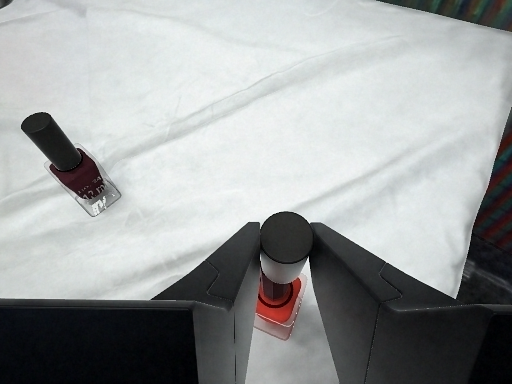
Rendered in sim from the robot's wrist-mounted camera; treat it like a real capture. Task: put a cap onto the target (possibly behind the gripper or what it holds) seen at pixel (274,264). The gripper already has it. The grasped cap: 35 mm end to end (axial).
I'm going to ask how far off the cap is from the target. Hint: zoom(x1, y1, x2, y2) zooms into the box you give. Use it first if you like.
zoom(220, 180, 350, 310)
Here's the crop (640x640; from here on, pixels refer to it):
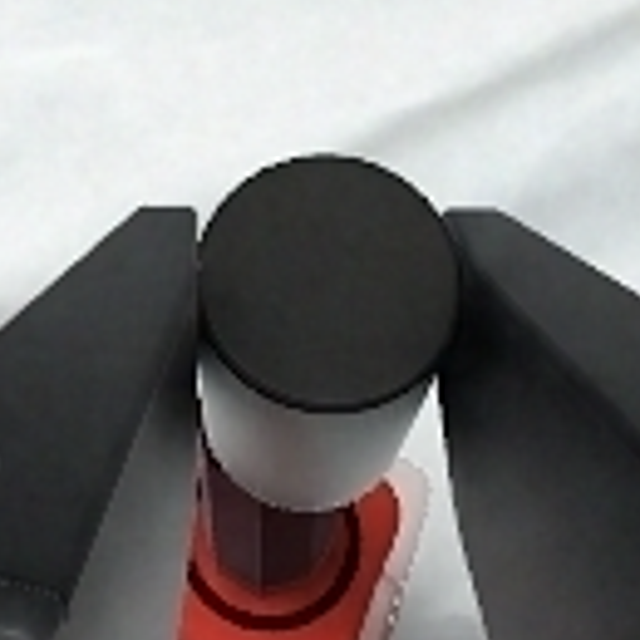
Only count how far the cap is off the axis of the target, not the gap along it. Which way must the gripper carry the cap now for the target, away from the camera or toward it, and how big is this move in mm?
Toward the camera, 1 mm.
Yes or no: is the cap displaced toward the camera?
No
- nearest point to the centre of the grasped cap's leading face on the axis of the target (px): [269, 412]
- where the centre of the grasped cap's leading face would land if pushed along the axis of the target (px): [304, 412]
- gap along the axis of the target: 0.1 cm
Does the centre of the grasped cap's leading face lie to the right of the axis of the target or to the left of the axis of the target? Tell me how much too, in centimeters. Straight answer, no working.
right, 0.3 cm
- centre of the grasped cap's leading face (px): [304, 406]
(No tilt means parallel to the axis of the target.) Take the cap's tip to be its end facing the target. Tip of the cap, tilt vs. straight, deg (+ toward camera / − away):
-8°
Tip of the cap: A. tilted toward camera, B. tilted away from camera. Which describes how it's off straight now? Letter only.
B
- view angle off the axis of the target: 21°
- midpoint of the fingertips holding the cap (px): [294, 279]
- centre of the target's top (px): [269, 418]
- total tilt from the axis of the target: 9°
